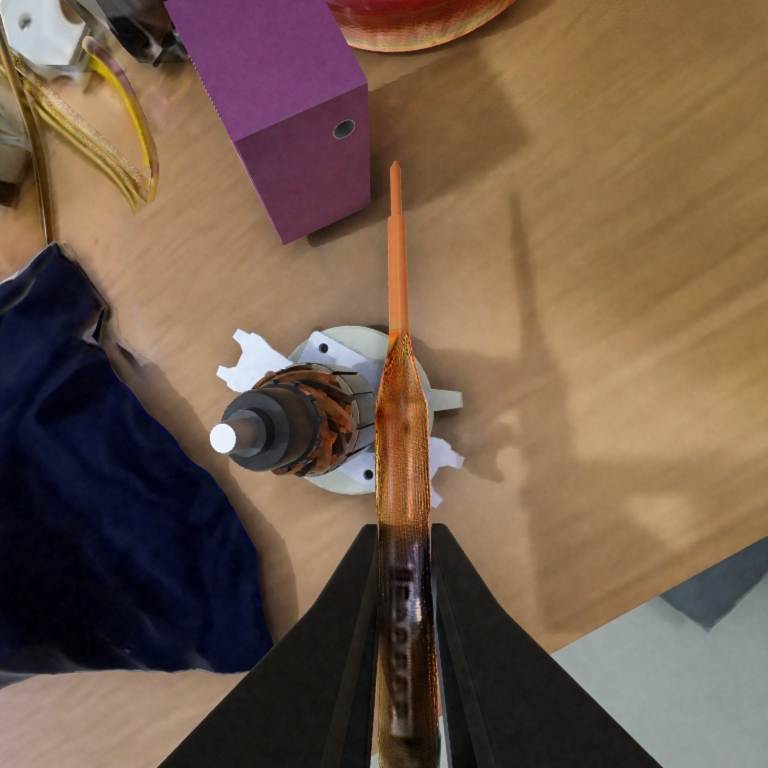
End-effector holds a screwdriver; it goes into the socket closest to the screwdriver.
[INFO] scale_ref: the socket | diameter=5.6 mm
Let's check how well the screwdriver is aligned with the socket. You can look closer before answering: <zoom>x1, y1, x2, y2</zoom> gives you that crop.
<zoom>310, 50, 520, 260</zoom>
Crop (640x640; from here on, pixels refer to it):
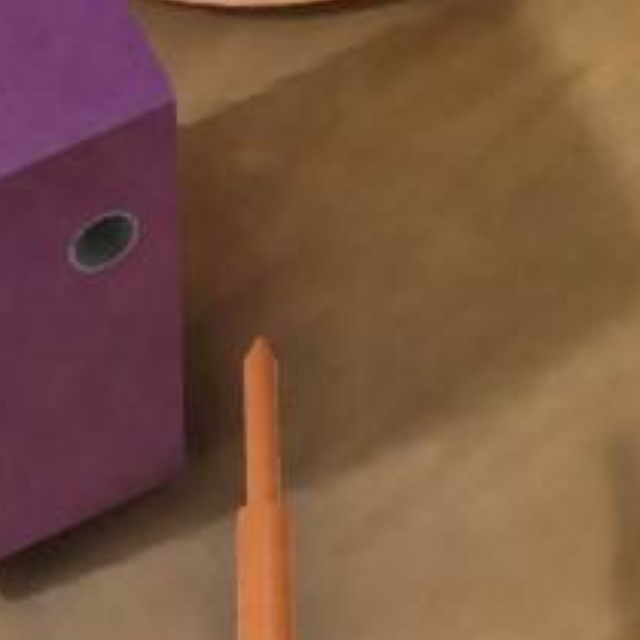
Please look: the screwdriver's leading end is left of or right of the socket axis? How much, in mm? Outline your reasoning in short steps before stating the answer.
Leading end at (259, 339), socket at (104, 241)
Gap along the axis ≈ 12.6 mm
Pushed straight in, it lands at (191, 212)
Its miss has a component of 91.9 px right
Scale that way ≈ 12.49 px/mm
Offset = 91.9 / 12.49 = 7.4 mm
So: 7.4 mm right
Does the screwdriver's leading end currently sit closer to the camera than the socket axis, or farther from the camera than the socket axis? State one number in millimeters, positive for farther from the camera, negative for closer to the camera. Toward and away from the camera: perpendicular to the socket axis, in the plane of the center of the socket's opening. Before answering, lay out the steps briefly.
Leading end at (259, 339), socket at (104, 241)
Gap along the axis ≈ 12.6 mm
Pushed straight in, it lands at (191, 212)
Its miss has a component of 25.3 px farther from the camera
Scale that way ≈ 7.45 px/mm
Offset = 25.3 / 7.45 = 3.4 mm
So: 3.4
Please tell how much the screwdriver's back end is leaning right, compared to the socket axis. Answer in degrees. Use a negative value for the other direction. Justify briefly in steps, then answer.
Leading end at (259, 339)
20 mm back along its center line: (265, 574)
If it were straight, that would be at (371, 548)
The difference has a component of 105.7 px left
At about 12.68 px/mm, that's 105.7 / 12.68 = 8.3 mm
Its back end leans asin(8.3 / 20) = 25° that way, so its leading end points right
So: -25
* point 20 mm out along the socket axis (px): (213, 449)
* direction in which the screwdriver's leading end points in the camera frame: [-0.02, -0.99, 0.10]
